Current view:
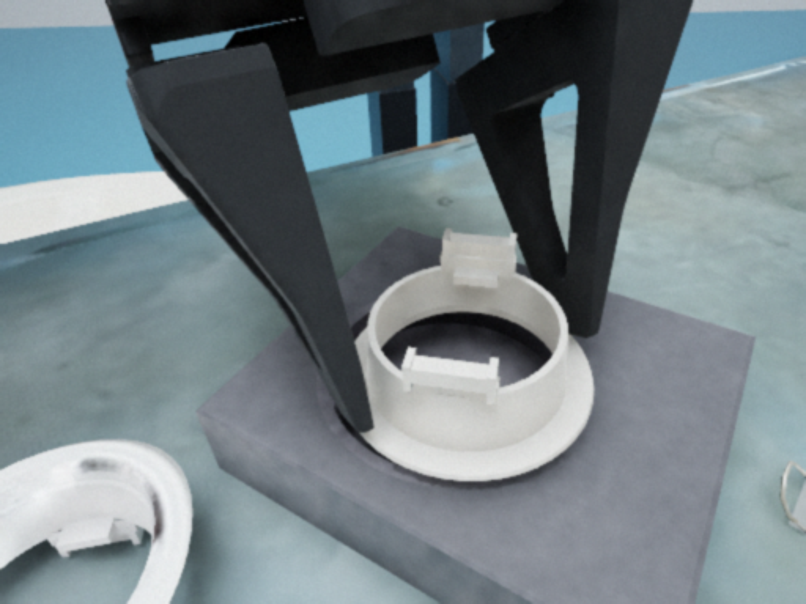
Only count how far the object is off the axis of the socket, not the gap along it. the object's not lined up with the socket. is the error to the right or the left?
to the right
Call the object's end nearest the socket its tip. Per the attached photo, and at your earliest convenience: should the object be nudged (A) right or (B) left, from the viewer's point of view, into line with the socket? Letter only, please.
B
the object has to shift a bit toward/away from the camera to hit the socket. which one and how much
away, 5 mm
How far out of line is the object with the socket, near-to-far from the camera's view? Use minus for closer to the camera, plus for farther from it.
-5 mm
